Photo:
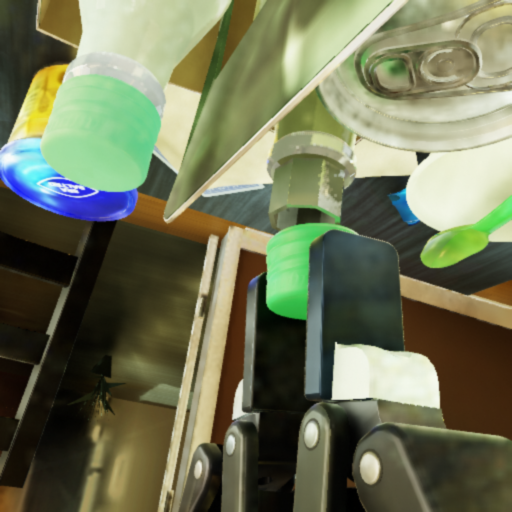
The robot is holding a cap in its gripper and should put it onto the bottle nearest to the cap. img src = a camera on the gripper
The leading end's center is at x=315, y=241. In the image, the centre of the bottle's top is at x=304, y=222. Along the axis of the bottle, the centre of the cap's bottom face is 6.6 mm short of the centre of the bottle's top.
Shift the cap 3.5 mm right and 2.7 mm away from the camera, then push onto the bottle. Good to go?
Not yet. That move goes the wrong way. Swing the cap's back end 6° left and 3° towards the camera, pivoting on its leading end. Move the cap 3.5 mm left and 2.7 mm away from the camera. Then guide it straight on.
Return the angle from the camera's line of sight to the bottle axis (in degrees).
62°
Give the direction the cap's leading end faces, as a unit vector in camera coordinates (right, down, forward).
[0.03, -0.93, 0.37]
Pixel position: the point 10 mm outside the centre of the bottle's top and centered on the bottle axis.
x=300, y=256
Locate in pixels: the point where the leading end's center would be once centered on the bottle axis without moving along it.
x=302, y=244
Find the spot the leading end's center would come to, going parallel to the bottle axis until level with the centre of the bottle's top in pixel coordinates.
x=318, y=219
